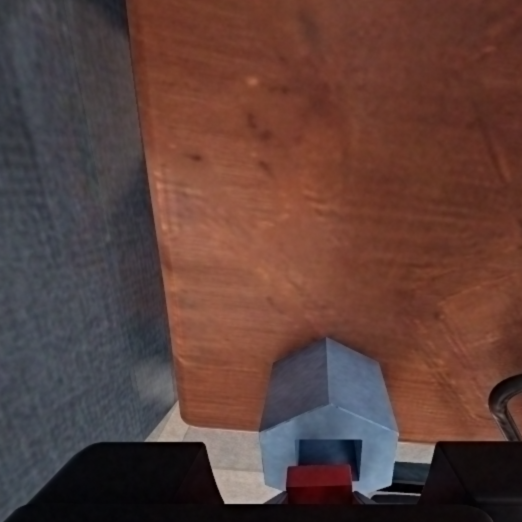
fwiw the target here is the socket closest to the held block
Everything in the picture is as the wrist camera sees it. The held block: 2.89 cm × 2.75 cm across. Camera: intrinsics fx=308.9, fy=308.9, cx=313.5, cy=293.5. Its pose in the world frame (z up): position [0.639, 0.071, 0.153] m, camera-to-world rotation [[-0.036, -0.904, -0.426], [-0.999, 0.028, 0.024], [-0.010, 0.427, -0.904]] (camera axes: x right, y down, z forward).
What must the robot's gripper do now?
Twist the held block 3° clockwise, as seen from its back end. Move the held block 4.1 mm right and 7.9 mm toward the camera. Then slide it straight in.

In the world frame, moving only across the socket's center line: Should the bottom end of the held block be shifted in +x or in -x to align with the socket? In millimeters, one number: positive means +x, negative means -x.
7.8

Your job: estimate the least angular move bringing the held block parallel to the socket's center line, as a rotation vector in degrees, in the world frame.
[0, 0, 0]

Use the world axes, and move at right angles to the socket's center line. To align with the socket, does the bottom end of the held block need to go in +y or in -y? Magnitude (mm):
4.1 mm -y
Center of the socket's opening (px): (328, 461)
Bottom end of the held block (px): (320, 483)
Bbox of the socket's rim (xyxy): [294, 439, 362, 481]
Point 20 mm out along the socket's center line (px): (329, 504)
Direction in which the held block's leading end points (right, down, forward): [0.01, -0.42, 0.91]
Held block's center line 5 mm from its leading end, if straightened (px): (320, 494)
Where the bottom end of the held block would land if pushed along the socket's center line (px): (320, 472)
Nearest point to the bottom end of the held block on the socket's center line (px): (328, 472)
